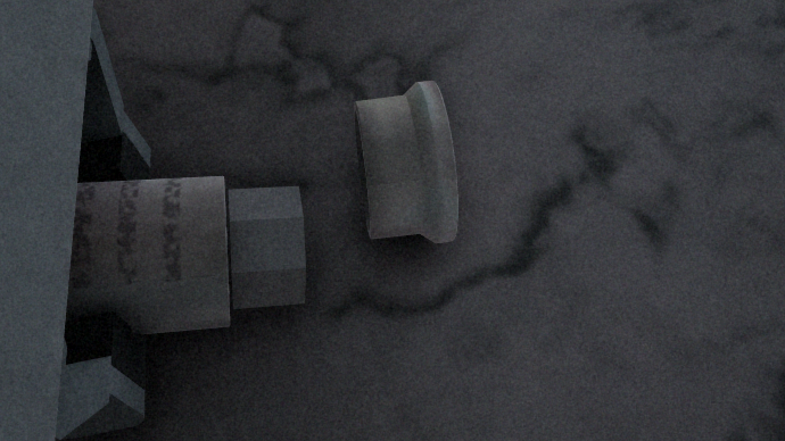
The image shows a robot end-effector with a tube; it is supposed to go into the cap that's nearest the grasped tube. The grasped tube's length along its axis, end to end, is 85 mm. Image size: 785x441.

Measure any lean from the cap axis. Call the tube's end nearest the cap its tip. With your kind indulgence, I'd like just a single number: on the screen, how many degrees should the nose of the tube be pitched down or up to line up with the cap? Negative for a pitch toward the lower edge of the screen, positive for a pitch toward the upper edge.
+3.7°
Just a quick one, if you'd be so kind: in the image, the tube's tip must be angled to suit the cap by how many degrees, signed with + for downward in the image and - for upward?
-3.7°
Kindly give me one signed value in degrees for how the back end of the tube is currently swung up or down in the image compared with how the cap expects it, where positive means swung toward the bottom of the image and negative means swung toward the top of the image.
-3.7°
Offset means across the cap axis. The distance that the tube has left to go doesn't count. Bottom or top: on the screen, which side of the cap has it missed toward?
bottom
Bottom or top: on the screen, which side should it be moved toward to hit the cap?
top
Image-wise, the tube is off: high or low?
Low
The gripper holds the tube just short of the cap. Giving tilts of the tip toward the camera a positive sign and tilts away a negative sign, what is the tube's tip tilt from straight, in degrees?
-7.0°
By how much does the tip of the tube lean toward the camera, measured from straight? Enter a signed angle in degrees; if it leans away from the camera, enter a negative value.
-7.0°
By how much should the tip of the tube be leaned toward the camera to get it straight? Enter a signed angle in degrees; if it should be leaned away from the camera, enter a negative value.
7.0°
